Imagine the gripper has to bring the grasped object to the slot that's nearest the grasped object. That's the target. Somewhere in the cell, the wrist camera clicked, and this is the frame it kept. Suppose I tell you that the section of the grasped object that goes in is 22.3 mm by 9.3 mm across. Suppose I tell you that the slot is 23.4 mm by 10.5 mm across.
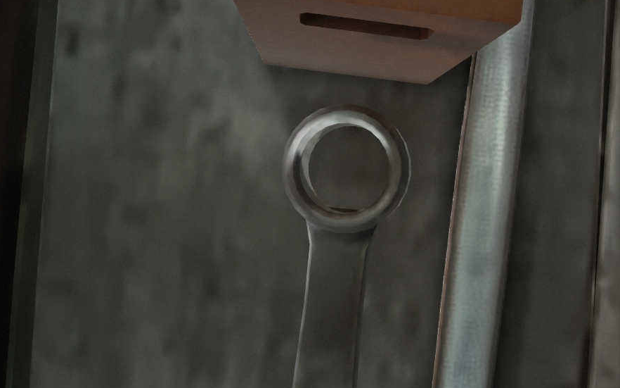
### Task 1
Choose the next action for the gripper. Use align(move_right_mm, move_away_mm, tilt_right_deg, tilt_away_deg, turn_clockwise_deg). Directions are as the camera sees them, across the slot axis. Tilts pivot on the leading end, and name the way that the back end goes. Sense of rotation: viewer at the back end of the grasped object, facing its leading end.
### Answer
align(0.5, 0.1, -1, 0, 12)
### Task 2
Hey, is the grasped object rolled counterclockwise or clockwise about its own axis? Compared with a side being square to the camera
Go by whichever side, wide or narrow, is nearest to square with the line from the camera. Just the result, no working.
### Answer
counterclockwise
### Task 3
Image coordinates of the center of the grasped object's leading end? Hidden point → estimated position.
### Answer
(353, 105)
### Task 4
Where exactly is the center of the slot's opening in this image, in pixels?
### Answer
(365, 26)
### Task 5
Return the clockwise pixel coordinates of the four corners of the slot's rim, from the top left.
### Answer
(299, 11), (436, 29), (425, 40), (300, 24)
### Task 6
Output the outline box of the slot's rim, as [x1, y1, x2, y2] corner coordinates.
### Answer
[299, 11, 436, 40]
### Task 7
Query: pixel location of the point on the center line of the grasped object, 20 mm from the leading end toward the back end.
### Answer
(341, 218)
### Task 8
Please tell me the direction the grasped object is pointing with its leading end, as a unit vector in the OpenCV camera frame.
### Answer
[0.10, -0.99, -0.02]
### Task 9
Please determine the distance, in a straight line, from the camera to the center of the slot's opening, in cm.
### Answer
11.8 cm
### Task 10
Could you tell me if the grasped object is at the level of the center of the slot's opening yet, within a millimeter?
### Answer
no
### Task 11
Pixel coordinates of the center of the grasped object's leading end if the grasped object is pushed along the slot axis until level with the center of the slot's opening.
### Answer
(363, 26)
